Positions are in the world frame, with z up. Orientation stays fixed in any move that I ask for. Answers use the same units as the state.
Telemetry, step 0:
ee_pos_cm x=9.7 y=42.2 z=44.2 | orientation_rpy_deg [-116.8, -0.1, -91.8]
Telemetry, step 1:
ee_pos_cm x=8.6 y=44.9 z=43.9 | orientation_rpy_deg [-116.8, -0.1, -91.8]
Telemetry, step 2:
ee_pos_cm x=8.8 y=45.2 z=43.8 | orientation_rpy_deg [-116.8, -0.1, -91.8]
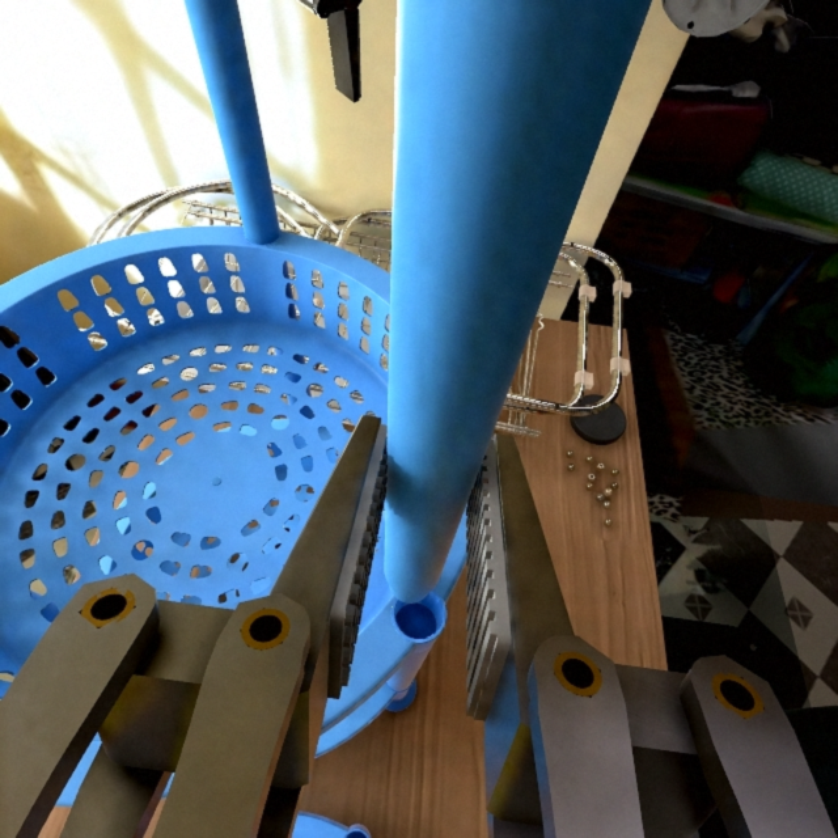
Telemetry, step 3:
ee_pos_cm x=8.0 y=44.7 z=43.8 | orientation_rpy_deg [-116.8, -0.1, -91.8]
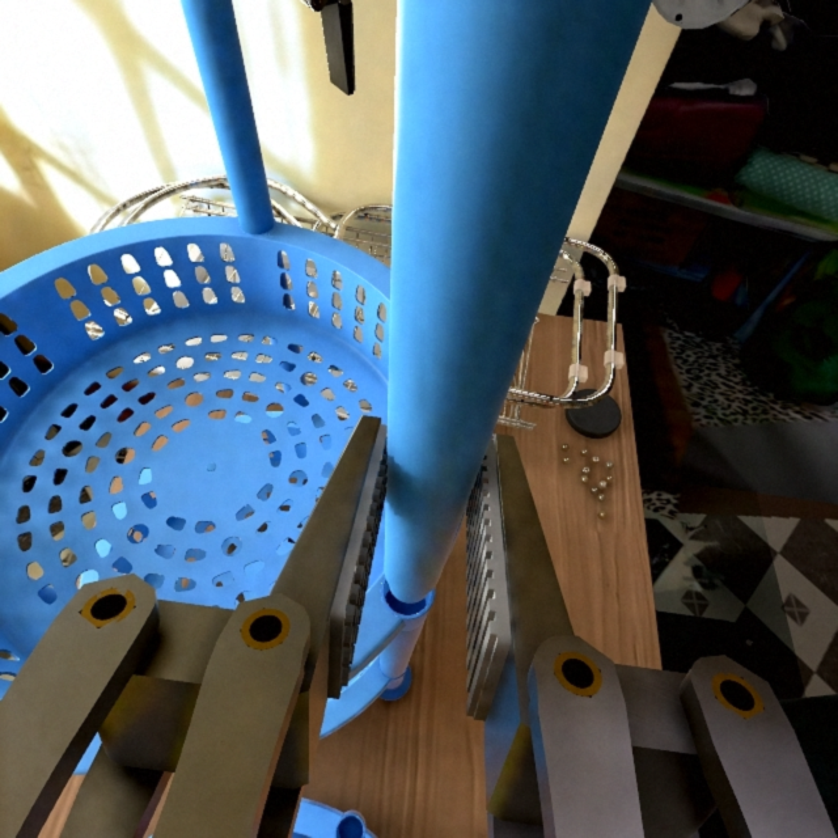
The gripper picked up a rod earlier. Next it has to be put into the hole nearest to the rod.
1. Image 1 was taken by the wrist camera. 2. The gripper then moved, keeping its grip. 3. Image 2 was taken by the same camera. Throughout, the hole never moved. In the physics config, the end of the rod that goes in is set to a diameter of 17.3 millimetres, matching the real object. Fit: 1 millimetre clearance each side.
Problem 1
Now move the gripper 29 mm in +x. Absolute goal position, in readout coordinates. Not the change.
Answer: x=10.9 y=44.7 z=43.8
